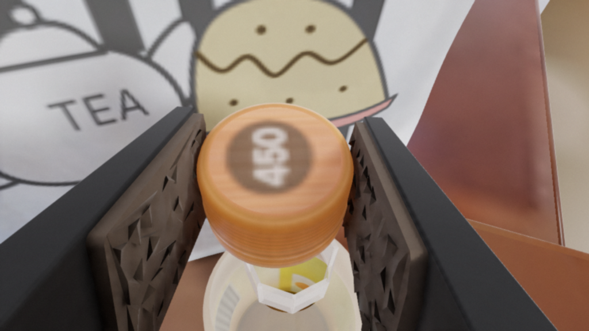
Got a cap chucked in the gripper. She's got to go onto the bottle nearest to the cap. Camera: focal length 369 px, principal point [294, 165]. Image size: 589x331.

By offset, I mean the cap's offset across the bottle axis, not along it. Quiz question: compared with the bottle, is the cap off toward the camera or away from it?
Away from it
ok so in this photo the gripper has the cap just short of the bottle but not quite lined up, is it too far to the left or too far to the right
too far to the left
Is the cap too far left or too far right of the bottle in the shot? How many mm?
Left, 4.2 mm
